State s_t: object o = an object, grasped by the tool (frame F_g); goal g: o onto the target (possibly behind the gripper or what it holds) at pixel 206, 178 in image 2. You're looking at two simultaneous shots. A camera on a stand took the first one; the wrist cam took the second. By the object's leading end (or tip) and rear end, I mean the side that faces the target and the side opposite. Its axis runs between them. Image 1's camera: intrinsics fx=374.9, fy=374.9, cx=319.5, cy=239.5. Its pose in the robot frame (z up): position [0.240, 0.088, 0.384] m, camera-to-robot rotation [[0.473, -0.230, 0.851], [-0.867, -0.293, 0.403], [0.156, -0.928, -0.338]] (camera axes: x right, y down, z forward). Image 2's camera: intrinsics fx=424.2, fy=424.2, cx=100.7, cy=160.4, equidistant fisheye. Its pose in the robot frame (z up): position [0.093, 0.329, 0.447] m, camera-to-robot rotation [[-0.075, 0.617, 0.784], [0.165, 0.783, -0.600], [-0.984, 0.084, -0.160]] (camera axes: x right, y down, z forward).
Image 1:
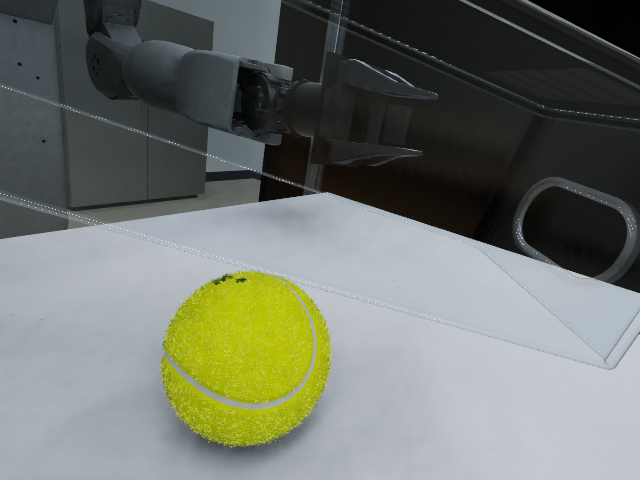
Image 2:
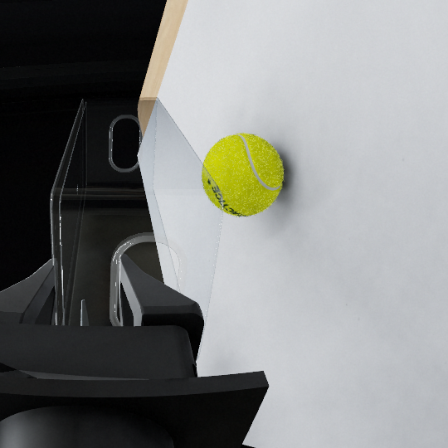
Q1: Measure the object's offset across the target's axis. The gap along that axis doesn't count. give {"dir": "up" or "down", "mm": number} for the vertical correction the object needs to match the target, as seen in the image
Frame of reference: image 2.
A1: {"dir": "up", "mm": 7}

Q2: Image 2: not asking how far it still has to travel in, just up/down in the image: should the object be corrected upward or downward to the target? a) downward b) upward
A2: b

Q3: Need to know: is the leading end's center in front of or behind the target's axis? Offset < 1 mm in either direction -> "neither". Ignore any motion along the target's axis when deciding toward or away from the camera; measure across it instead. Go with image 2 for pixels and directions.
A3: In front

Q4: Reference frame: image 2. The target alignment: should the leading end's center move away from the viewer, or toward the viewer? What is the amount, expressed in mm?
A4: Away, 8 mm

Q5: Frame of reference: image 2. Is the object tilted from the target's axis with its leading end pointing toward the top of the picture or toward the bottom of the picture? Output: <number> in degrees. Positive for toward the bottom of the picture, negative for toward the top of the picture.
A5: 7

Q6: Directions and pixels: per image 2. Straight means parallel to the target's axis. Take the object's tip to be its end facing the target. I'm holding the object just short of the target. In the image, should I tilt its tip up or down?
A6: Up

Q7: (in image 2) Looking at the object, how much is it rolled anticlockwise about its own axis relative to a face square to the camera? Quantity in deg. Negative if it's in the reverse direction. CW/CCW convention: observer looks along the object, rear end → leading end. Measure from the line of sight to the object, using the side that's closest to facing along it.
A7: -22

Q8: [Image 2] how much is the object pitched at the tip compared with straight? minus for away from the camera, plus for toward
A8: +9°

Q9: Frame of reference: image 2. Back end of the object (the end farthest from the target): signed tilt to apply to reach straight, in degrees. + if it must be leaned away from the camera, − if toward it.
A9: -9°
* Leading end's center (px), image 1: (236, 199)
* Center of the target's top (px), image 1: (256, 282)
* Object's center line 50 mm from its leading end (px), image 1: (280, 51)
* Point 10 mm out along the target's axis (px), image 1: (259, 257)
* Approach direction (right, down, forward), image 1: [-0.16, 0.93, 0.34]
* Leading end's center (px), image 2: (173, 190)
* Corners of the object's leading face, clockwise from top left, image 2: (157, 96), (226, 196), (197, 366), (152, 188)
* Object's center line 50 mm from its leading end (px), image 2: (105, 190)
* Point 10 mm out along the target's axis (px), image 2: (194, 179)
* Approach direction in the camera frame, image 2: [0.98, -0.08, 0.16]
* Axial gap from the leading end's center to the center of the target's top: 30 mm
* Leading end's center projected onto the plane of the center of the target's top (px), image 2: (211, 186)
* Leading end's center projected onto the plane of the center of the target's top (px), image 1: (230, 275)

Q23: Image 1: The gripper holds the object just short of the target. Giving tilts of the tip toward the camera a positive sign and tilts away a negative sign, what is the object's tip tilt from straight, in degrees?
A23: -3°

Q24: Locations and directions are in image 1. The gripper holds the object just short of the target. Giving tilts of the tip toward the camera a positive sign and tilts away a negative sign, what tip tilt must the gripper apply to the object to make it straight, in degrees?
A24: +3°

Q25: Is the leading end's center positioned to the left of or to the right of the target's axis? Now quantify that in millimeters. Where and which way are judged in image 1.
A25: Left, 10 mm

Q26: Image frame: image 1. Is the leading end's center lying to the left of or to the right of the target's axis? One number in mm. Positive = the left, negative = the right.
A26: 10
